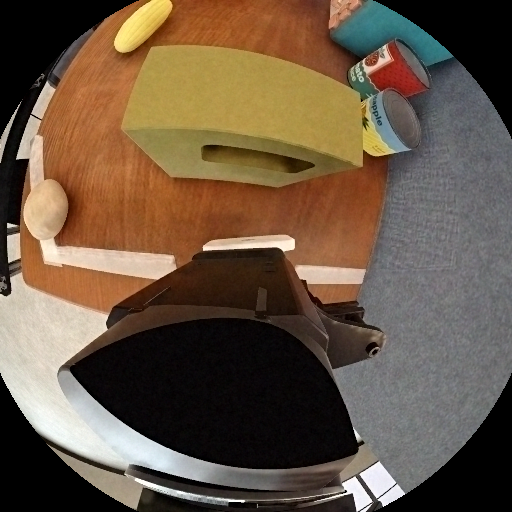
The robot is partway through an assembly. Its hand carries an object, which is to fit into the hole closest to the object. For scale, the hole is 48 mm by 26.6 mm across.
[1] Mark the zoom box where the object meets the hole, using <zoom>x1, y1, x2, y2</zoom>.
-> <zoom>150, 90, 370, 310</zoom>
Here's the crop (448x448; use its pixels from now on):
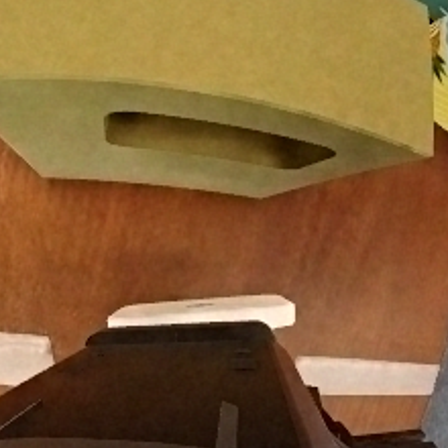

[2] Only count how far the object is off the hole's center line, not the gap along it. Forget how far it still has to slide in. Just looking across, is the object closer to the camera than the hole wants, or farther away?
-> farther away
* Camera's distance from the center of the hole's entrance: 8.8 cm
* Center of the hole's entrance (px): [216, 142]
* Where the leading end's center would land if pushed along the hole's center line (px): [214, 163]
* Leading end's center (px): [200, 304]
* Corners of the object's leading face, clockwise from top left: [102, 320], [122, 305], [277, 293], [299, 304]
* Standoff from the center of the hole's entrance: 38 mm
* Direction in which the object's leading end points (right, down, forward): [-0.07, -0.97, -0.22]
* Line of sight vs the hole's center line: 74°

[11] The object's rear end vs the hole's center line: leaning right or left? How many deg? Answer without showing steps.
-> Right, 10°

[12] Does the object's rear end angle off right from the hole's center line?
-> Yes

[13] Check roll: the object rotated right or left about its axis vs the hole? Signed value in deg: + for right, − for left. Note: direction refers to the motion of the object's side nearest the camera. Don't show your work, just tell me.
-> -12
